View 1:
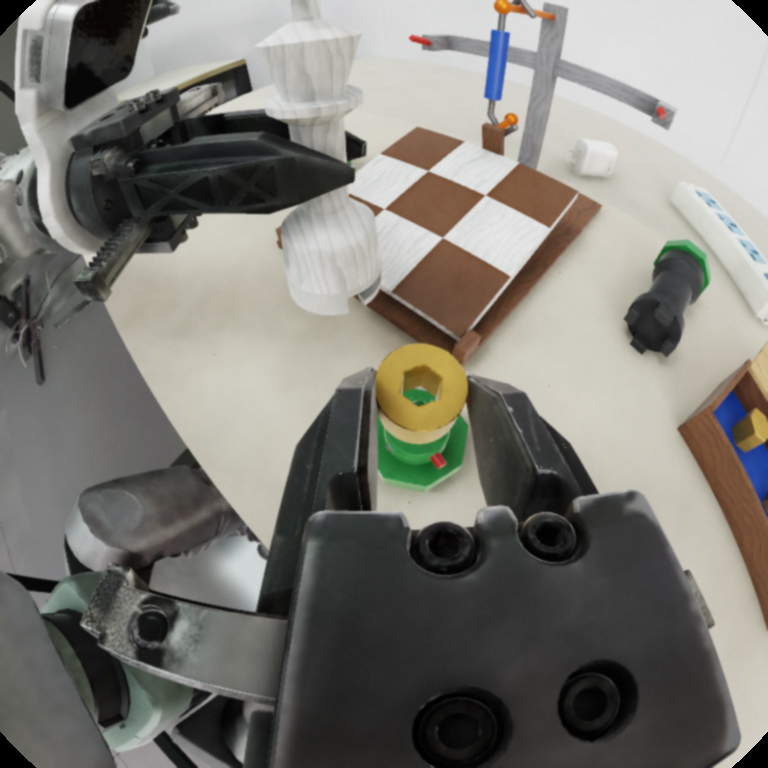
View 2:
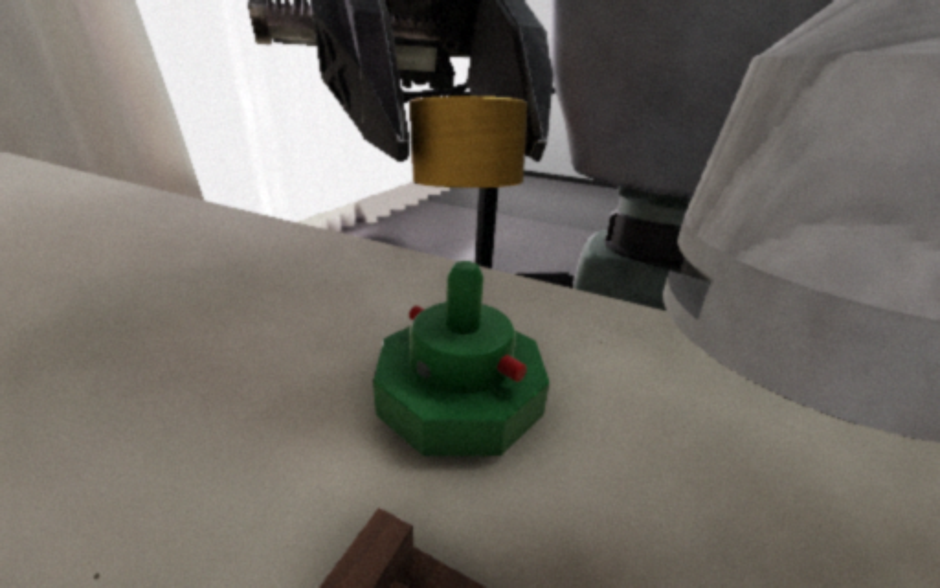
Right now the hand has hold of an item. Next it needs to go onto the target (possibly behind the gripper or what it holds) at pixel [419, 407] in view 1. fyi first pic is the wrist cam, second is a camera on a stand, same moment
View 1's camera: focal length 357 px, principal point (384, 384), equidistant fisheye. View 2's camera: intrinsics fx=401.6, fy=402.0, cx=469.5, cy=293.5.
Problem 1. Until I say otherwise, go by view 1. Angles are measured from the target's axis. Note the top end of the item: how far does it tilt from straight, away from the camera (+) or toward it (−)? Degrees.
-7°

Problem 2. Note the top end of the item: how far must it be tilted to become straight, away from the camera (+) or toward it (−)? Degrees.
7°

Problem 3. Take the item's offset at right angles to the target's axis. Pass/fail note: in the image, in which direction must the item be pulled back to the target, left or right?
Right

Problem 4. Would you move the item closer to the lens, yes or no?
No
